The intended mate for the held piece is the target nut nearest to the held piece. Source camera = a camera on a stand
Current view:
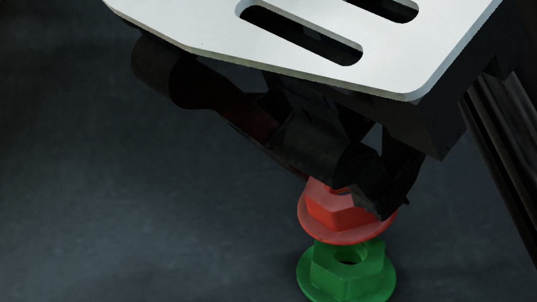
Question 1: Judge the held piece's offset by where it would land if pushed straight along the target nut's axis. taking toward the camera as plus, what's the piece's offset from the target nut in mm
-9.9 mm
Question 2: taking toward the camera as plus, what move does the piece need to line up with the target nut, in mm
+9.9 mm
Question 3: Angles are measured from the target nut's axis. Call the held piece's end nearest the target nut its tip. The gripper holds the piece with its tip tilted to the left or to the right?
The tip is tilted to the right.
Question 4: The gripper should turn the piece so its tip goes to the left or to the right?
So the tip goes to the left.
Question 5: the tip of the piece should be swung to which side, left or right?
left
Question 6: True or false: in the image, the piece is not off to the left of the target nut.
False
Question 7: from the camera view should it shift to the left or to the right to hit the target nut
to the right
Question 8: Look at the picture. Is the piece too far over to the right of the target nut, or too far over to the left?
left
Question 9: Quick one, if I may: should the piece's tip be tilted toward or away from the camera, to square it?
Toward
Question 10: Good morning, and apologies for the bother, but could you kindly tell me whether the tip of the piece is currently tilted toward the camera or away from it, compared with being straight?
Away
